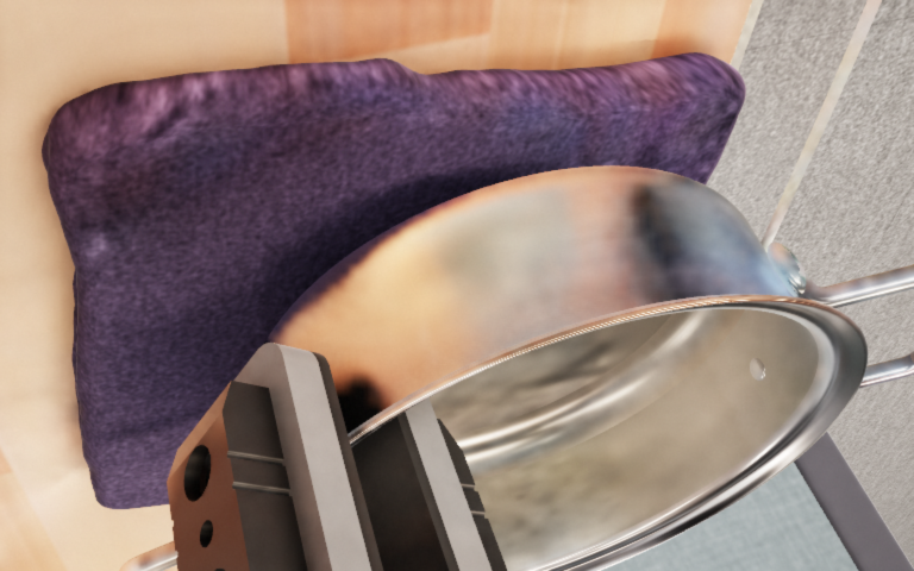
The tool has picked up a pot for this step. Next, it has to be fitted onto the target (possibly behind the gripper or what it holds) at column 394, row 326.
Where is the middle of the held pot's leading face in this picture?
(498, 328)

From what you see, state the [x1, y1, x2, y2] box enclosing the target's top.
[58, 88, 772, 531]

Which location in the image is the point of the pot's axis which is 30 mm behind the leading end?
(564, 488)

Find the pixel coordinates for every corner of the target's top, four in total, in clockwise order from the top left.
(58, 118), (772, 88), (570, 436), (70, 531)

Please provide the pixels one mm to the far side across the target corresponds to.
3.2

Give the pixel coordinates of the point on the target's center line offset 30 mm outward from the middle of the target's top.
(452, 471)

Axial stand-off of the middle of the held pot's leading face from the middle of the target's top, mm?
11.5 mm

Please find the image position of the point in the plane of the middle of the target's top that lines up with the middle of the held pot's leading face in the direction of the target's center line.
(474, 276)

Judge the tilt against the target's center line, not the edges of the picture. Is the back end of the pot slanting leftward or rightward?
It slants leftward.

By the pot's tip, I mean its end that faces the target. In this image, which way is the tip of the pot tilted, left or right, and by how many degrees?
Right, 2 degrees

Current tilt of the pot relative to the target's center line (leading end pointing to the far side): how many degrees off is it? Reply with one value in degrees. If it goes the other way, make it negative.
-3

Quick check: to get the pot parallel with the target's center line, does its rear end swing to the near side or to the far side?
Near side

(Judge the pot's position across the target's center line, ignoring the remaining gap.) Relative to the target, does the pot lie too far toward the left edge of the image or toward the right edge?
It lies too far toward the right edge.

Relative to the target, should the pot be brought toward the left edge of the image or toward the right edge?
It should be brought toward the left edge.

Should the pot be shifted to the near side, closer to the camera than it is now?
No

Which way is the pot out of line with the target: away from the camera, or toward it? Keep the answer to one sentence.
It is out of line toward the camera.
